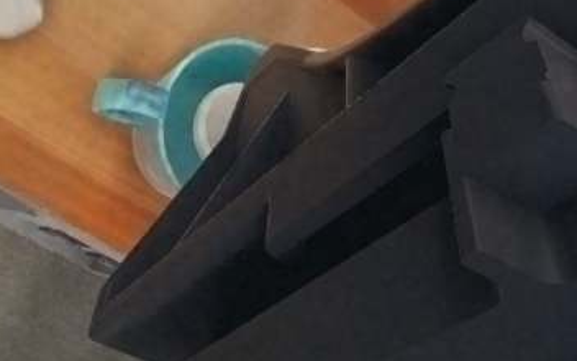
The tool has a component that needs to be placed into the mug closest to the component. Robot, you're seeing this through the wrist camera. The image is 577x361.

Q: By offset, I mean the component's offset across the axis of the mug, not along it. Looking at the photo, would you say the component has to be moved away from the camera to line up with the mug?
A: Yes
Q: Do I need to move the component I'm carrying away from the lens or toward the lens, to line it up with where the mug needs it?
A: I need to move it away from the lens.
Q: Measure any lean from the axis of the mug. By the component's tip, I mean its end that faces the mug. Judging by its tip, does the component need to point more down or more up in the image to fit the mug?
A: up
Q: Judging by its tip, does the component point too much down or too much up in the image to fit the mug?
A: down
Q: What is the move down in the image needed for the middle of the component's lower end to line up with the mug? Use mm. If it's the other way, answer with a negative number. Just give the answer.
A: -1
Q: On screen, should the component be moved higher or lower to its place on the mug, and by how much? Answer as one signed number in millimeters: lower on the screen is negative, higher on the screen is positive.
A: +1 mm
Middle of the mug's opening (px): (242, 126)
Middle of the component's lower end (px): (234, 131)
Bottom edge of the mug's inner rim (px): (255, 214)
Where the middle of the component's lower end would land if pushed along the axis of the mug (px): (229, 131)
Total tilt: 3.9°
